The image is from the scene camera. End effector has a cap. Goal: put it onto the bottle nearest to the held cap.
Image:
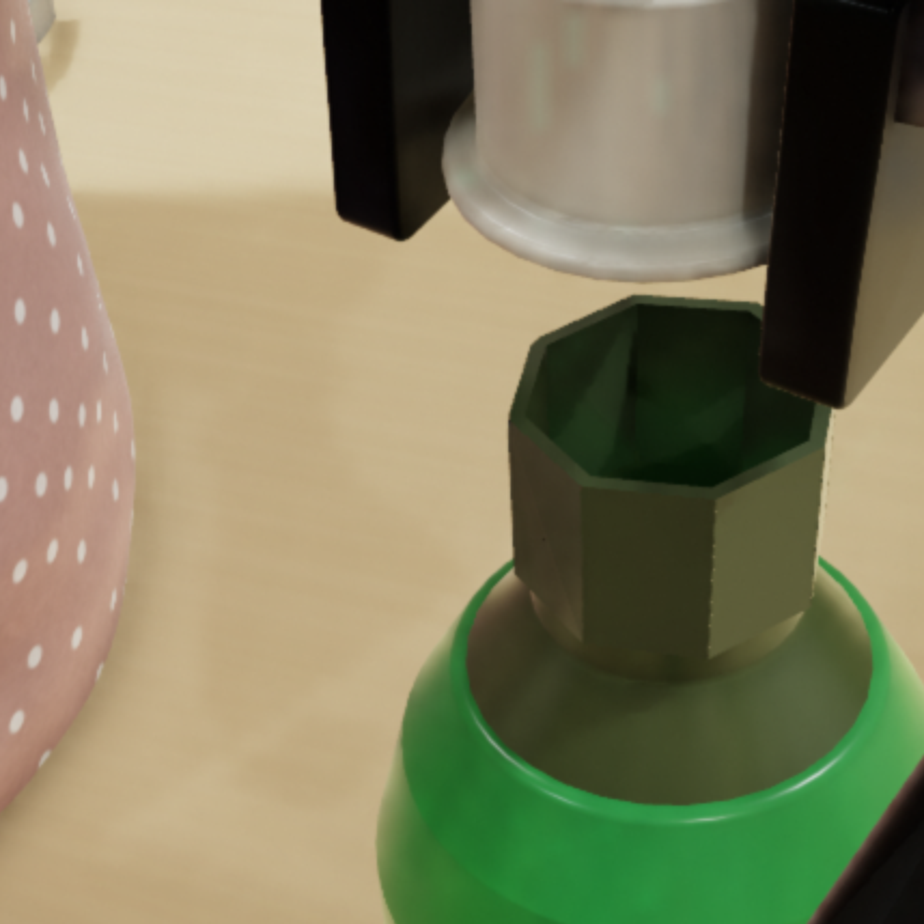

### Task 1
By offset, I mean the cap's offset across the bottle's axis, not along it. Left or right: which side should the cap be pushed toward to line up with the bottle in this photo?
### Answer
right
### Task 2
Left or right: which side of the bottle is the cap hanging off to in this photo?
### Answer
left
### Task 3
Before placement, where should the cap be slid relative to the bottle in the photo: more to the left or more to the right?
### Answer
It should be slid more to the right.
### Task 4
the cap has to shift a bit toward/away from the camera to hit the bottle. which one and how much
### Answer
toward, 3.9 mm
